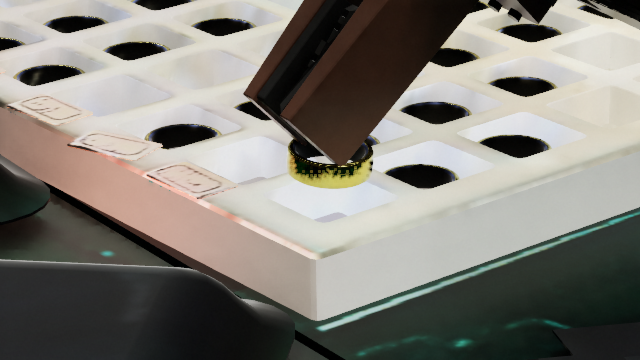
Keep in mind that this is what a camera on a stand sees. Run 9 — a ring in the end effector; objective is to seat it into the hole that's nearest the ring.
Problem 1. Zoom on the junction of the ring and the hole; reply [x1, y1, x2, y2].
[230, 80, 450, 300]
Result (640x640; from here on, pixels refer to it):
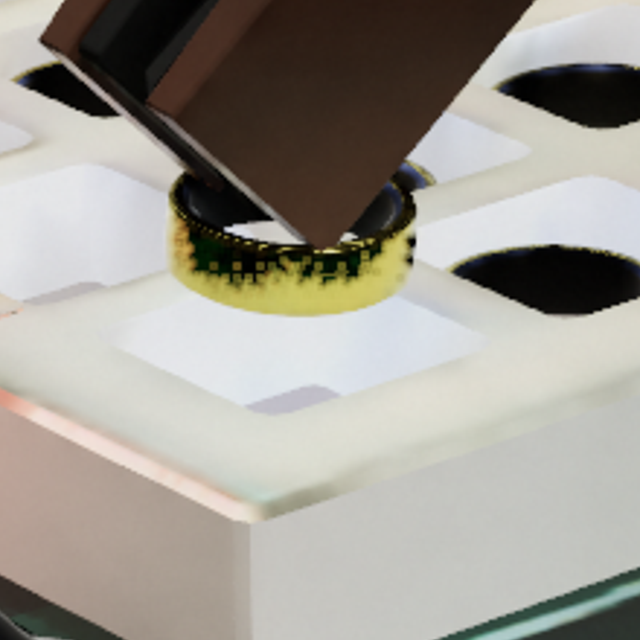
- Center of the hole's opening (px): (293, 337)
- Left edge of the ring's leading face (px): (163, 261)
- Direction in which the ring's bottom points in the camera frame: [-0.05, 0.91, 0.42]
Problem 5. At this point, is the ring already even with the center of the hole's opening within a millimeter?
No
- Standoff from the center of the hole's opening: 7.1 mm
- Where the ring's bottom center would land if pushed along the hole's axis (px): (289, 337)
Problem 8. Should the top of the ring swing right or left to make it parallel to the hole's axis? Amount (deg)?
Left, 4°
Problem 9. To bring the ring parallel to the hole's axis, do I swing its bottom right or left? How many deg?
Right, 4°
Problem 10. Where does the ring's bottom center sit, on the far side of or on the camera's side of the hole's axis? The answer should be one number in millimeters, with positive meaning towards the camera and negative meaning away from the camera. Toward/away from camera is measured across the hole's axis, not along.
-0.1
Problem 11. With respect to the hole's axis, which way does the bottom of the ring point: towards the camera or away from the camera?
Away
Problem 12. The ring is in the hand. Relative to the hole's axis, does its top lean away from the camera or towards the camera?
Towards
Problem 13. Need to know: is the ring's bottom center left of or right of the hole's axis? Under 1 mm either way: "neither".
neither
